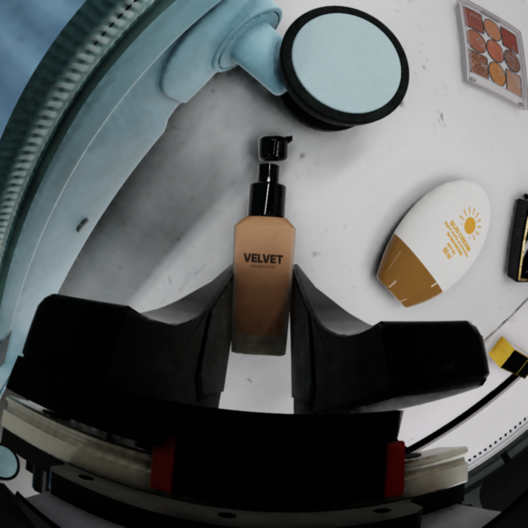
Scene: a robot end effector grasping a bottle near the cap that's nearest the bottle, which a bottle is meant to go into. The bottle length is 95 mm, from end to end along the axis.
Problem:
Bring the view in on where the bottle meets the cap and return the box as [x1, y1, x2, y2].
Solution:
[220, 120, 340, 240]
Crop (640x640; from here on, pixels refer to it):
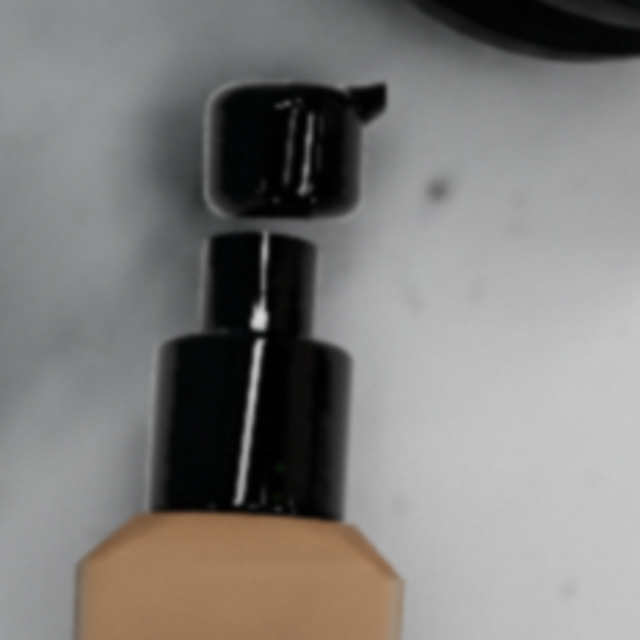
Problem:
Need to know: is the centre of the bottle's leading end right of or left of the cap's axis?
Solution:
left
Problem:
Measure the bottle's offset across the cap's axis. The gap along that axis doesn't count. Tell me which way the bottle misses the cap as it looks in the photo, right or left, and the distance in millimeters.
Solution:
Left, 1.9 millimeters
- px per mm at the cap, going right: 10.6
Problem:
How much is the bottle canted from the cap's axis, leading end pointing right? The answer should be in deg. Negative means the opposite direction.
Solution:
1
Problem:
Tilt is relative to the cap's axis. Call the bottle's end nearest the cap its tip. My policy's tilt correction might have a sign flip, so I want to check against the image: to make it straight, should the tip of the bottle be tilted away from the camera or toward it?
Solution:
The tip should be tilted toward the camera.
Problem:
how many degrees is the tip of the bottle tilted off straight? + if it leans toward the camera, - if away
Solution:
-16°
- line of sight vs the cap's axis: 90 deg
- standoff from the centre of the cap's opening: 2.9 mm
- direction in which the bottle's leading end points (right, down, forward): [0.05, -0.99, -0.10]
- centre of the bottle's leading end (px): (261, 247)
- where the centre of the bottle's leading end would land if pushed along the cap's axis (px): (262, 217)
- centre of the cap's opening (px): (282, 217)
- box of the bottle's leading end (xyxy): [202, 231, 320, 261]
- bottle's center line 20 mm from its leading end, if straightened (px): (255, 449)
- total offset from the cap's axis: 3.0 mm
